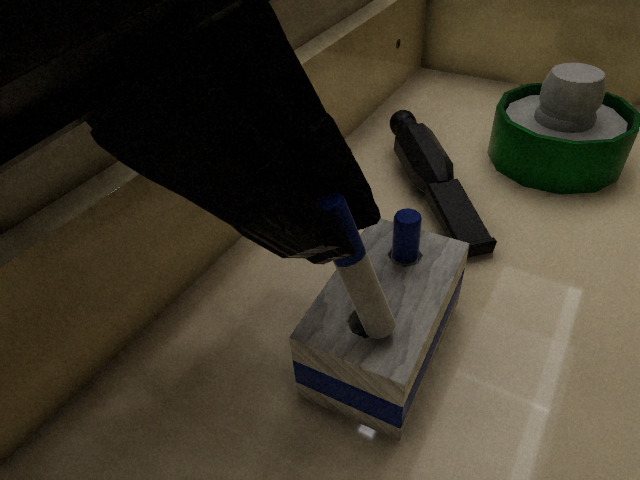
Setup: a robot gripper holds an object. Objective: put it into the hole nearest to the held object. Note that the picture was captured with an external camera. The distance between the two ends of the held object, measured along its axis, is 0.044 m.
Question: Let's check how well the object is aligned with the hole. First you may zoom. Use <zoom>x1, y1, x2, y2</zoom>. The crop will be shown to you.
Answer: <zoom>310, 250, 470, 410</zoom>
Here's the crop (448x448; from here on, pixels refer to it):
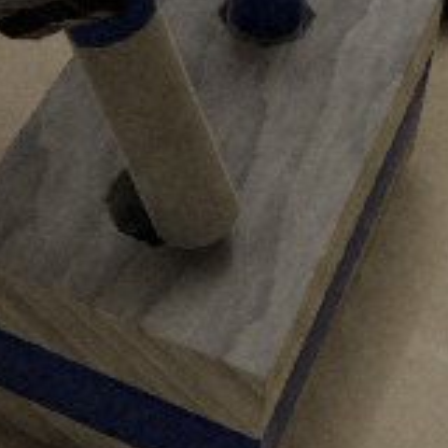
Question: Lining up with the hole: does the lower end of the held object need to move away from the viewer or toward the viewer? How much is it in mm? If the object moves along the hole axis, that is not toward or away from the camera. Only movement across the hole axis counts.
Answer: away, 4.2 mm
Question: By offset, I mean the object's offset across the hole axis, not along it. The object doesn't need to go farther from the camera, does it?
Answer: Yes, it does.
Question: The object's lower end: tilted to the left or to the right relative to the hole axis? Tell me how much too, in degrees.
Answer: right, 18.9°
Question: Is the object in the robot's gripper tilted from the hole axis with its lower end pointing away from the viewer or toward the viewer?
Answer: toward
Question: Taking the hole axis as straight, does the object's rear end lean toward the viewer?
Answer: no
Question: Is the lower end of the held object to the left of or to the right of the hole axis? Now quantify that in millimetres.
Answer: right, 4.3 mm
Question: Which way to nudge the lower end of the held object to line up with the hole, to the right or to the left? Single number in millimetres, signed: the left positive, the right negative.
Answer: 4.3
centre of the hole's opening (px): (157, 201)
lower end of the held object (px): (198, 217)
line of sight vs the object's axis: 47.1°
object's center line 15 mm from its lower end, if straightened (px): (202, 117)
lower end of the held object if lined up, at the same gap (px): (157, 183)
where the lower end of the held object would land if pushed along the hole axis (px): (197, 235)
